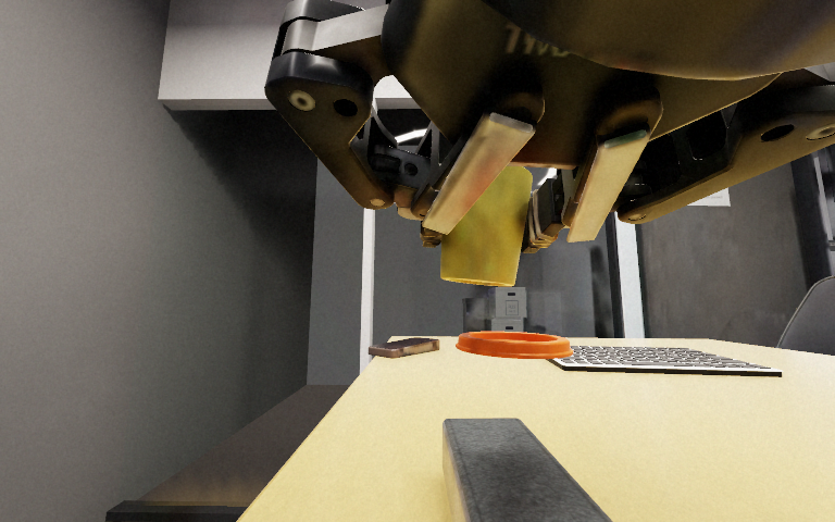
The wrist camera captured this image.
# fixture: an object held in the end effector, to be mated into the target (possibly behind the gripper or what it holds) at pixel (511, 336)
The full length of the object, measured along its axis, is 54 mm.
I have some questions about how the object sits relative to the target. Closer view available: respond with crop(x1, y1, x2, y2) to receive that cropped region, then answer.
crop(370, 140, 620, 390)
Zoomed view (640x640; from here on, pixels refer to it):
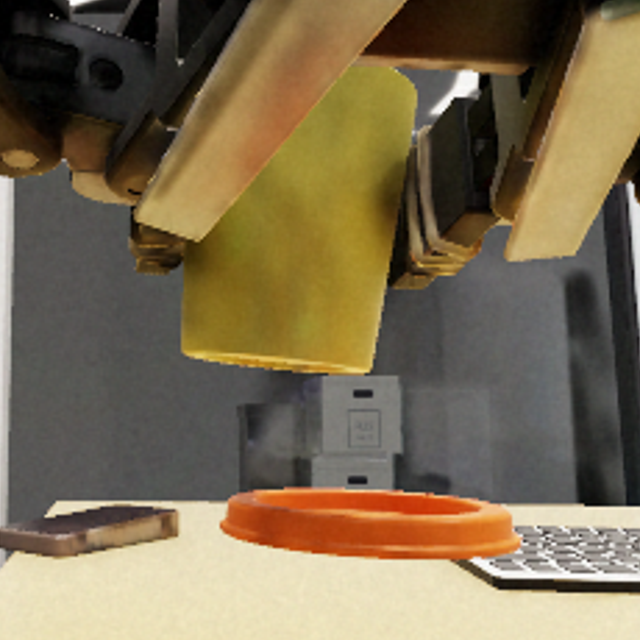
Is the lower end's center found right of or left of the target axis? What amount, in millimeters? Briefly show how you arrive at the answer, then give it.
Lower end at (273, 363), target at (363, 502)
Gap along the axis ≈ 25.6 mm
Pushed straight in, it lands at (276, 498)
Its miss has a component of 87.5 px left
Scale that way ≈ 5.51 px/mm
Offset = 87.5 / 5.51 = 15.9 mm
=> left, 15.9 mm
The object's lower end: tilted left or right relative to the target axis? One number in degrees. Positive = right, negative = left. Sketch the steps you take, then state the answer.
Lower end at (273, 363)
30 mm back along its center line: (287, 213)
If it were straight, that would be at (271, 212)
The difference has a component of 16.2 px right
At about 5.14 px/mm, that's 16.2 / 5.14 = 3.2 mm
Its rear end leans asin(3.2 / 30) = 6° that way, so its lower end points left
=> -6
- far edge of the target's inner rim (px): (358, 492)
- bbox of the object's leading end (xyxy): [180, 352, 371, 374]
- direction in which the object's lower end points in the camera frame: [-0.11, 0.99, -0.11]
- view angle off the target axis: 84 deg
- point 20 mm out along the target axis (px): (360, 392)
